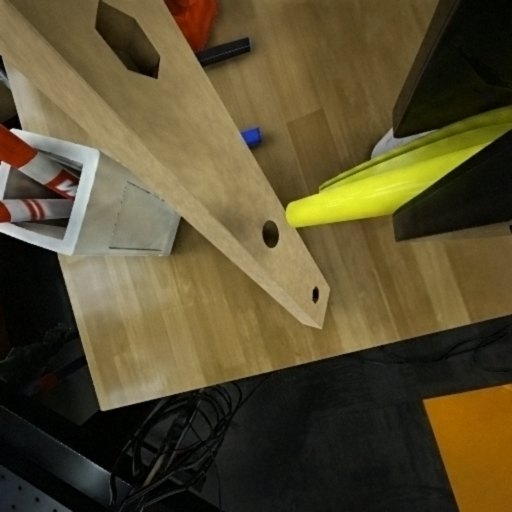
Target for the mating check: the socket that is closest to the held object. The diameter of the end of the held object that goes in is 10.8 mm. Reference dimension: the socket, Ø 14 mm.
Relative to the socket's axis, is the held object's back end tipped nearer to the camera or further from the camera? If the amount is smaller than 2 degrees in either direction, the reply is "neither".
nearer

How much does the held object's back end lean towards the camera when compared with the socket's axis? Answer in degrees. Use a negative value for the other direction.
+9

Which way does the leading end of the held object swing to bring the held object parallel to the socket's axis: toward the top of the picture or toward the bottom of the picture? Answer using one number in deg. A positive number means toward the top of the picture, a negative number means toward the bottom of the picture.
+1

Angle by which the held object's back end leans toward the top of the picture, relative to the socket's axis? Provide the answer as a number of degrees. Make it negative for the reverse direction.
+1

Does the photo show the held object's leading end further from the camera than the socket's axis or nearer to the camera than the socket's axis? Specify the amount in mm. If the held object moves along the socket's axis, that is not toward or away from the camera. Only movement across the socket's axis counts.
2.8 mm nearer
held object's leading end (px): (293, 215)
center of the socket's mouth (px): (271, 234)
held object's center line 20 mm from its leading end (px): (343, 203)
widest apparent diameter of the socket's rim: 28 px
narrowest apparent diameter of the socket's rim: 16 px
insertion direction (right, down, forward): [-0.75, 0.01, 0.66]
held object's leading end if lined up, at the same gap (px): (298, 230)
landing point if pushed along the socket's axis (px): (265, 220)
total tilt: 10 degrees
